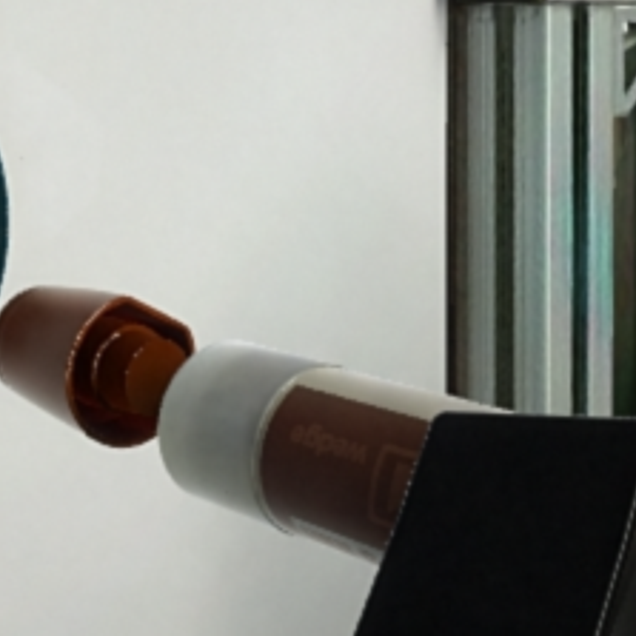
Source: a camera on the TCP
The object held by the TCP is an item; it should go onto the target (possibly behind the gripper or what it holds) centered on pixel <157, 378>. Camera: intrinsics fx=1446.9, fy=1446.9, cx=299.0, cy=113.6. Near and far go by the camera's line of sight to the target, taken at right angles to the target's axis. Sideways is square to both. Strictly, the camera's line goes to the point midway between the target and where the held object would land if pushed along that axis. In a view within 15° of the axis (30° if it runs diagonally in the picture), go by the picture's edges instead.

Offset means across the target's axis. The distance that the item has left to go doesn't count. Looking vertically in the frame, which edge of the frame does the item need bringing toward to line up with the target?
The top edge
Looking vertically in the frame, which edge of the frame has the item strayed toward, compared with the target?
The bottom edge
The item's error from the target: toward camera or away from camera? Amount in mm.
Away from camera, 1.7 mm.
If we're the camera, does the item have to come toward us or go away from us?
toward us
